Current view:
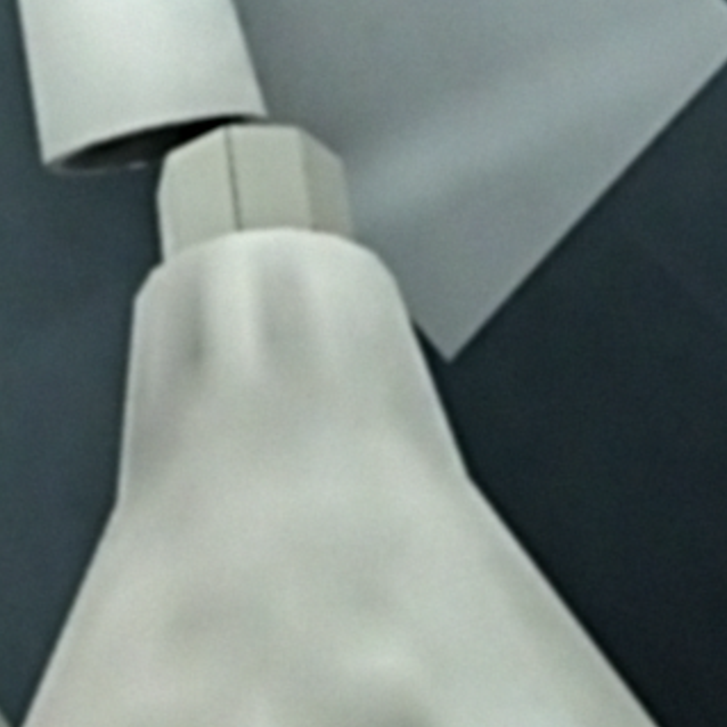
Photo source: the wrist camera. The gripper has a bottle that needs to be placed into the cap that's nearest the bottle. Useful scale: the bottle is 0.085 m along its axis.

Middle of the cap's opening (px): (155, 145)
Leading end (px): (248, 178)
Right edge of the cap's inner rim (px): (251, 123)
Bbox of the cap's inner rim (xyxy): [59, 118, 251, 170]
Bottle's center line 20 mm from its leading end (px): (288, 480)
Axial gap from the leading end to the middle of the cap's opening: 4 mm
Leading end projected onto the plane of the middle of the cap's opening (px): (231, 108)
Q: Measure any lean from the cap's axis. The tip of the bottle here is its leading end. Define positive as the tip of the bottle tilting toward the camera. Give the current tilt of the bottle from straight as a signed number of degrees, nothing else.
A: -26
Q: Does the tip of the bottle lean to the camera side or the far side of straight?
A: It leans to the far side, by 26°.
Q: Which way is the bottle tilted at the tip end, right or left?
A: Right
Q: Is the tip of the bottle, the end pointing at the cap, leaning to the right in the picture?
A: Yes
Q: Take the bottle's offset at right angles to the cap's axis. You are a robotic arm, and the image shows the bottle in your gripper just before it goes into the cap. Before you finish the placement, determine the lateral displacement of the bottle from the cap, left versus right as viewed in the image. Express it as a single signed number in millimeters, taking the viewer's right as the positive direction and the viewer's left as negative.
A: +5 mm
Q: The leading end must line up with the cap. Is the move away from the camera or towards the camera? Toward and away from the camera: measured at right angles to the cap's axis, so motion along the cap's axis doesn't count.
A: Away
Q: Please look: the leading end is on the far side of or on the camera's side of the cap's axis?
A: Camera's side
